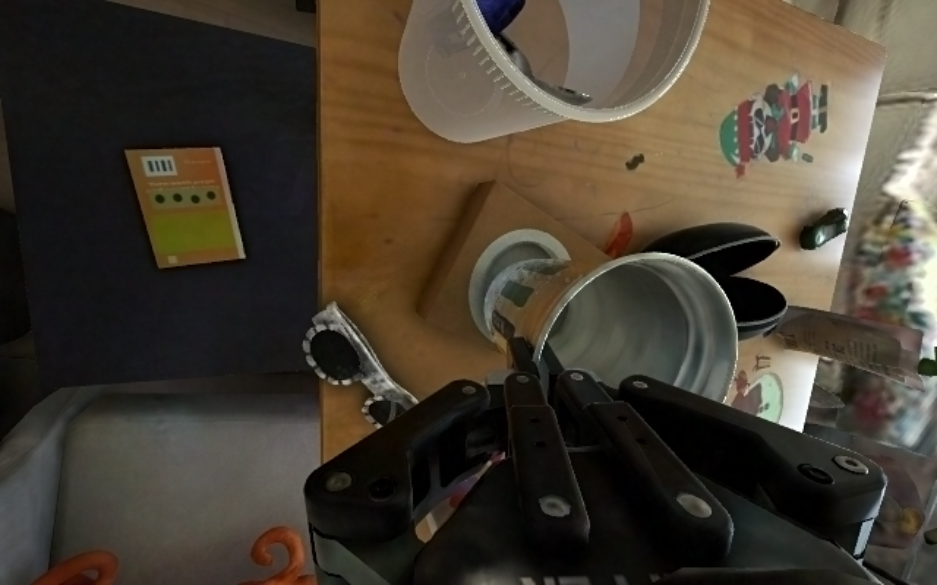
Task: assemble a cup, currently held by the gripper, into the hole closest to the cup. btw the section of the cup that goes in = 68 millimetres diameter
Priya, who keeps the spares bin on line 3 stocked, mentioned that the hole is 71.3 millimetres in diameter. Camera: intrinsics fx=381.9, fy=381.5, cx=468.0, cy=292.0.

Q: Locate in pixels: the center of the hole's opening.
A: [525, 290]

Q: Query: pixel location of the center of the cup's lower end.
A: [527, 305]

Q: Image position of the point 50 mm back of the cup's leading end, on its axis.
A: [559, 324]

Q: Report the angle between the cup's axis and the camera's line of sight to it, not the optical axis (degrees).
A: 25°

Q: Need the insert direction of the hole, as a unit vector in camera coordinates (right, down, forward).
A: [-0.37, -0.18, 0.91]

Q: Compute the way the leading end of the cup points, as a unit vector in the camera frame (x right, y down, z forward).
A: [-0.23, -0.19, 0.96]

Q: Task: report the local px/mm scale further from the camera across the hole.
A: 1.2

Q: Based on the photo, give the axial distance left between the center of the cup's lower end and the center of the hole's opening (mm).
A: 6.6 mm

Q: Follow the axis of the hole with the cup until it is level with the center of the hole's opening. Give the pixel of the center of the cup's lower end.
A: [522, 303]

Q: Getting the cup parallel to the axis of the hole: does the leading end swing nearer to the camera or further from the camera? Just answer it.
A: Nearer

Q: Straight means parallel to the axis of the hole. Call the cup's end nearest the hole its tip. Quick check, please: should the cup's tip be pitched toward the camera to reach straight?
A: Yes

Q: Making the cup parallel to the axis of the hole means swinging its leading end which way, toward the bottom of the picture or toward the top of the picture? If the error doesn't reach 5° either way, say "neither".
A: neither

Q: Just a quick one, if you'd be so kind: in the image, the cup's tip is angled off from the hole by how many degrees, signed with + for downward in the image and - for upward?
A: -3°
